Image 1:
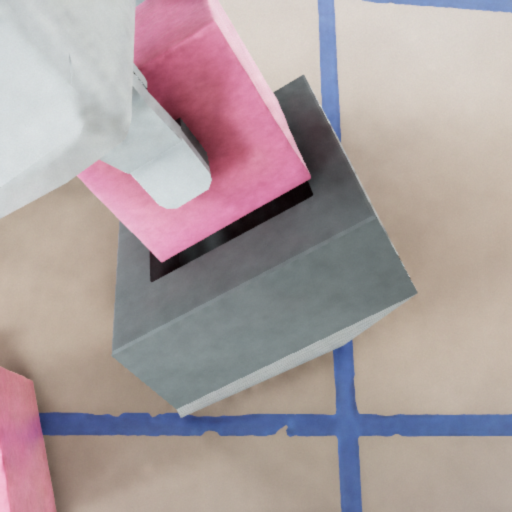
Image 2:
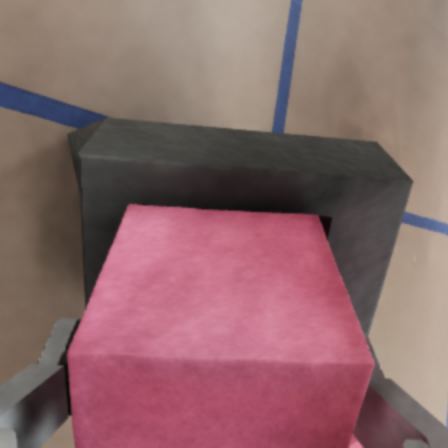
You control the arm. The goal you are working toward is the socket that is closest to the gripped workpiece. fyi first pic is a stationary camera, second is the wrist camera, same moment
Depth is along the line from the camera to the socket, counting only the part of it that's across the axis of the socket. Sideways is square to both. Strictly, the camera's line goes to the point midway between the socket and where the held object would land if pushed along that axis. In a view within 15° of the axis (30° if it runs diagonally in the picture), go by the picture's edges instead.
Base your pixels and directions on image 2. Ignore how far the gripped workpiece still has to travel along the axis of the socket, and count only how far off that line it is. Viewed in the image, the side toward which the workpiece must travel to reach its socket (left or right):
Right
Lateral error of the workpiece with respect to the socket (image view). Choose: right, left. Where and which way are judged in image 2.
Left
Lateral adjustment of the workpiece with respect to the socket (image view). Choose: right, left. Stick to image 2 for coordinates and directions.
Right
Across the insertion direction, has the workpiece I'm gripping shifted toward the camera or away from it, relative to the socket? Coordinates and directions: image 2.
It has shifted toward the camera.
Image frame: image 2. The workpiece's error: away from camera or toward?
Toward the camera.
